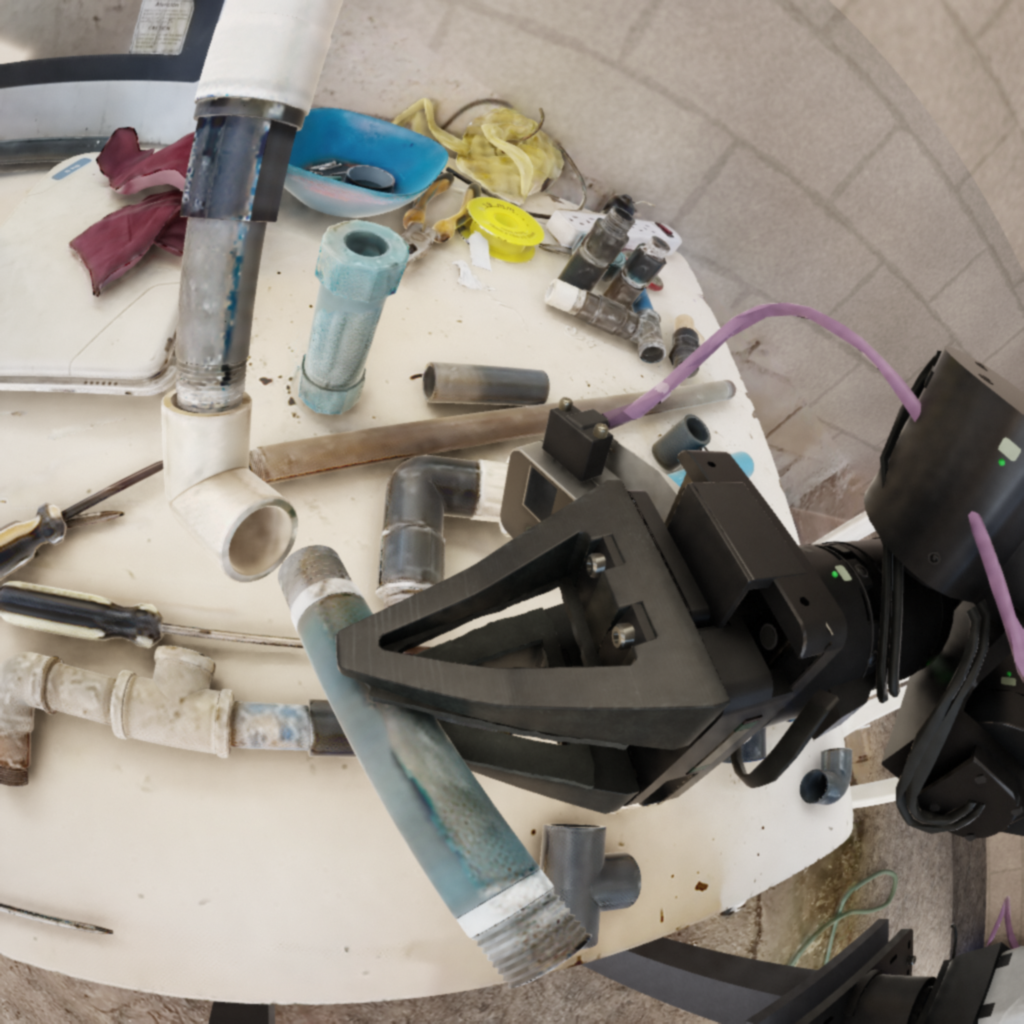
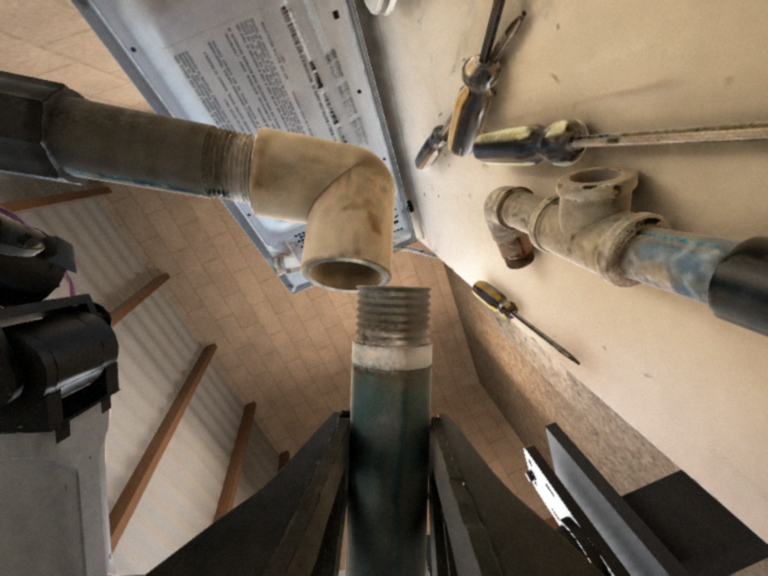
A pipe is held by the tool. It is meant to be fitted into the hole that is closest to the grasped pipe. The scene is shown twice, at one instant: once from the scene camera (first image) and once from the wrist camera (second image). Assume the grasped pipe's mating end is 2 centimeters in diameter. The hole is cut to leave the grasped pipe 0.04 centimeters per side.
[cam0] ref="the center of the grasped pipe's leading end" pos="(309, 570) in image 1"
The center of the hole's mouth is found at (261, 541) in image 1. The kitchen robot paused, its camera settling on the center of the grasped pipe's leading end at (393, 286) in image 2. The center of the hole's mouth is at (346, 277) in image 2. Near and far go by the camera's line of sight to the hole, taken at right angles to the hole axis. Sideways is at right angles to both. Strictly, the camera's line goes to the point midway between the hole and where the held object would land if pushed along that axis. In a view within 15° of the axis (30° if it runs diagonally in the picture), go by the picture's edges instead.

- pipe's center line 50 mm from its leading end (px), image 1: (379, 708)
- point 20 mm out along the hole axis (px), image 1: (305, 580)
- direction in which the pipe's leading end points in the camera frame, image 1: [-0.56, -0.61, 0.56]
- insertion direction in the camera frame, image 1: [-0.82, -0.46, 0.35]
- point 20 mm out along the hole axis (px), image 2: (340, 342)
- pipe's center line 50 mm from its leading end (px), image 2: (388, 474)
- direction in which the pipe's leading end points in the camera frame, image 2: [0.03, -1.00, 0.01]
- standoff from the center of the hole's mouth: 6.4 mm
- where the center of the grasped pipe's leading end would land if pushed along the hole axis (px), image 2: (394, 264)
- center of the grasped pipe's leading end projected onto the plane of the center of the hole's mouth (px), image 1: (295, 559)

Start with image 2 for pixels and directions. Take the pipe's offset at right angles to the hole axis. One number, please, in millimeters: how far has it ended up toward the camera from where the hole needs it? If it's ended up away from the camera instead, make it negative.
+11.1 mm

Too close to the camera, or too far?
Too close.

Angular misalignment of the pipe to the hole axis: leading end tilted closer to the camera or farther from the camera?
closer

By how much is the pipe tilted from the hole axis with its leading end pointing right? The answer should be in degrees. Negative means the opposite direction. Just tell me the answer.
-2

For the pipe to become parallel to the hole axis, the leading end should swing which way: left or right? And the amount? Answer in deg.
right, 2 degrees

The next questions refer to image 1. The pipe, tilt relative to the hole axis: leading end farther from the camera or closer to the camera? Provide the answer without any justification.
farther

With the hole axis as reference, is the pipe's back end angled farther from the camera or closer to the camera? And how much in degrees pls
closer, 9 degrees
